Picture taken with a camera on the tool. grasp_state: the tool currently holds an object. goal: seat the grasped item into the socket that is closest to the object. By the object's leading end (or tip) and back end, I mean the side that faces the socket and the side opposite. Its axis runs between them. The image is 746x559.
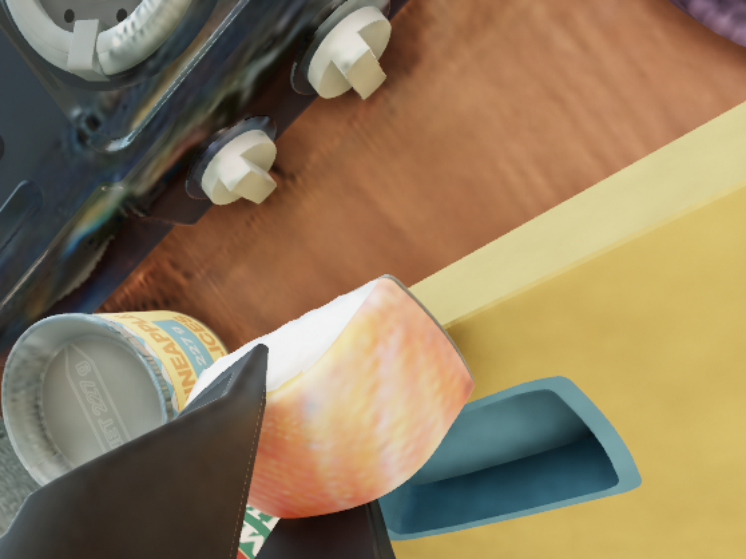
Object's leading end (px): [326, 372]
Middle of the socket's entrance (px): [460, 473]
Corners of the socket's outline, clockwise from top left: [322, 464], [554, 379], [631, 485], [395, 539]
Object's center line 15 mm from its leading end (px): [297, 424]
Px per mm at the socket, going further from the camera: 3.0
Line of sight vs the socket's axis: 48°
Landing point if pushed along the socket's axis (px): [333, 356]

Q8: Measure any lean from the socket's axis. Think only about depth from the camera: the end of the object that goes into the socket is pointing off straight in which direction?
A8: Toward the camera

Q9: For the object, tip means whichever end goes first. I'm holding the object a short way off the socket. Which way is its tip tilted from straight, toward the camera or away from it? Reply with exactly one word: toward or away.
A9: toward

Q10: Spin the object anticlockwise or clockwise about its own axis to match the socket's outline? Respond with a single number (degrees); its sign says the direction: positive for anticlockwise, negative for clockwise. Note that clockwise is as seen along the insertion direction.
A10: 1

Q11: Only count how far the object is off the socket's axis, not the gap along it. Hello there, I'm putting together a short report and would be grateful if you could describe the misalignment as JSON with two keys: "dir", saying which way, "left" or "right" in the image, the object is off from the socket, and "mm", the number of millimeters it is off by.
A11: {"dir": "left", "mm": 34}

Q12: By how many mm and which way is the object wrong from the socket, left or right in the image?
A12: 34 mm left

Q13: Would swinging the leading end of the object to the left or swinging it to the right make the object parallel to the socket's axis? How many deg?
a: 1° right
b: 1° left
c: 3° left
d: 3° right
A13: c

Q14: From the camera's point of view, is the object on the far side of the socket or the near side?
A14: The near side
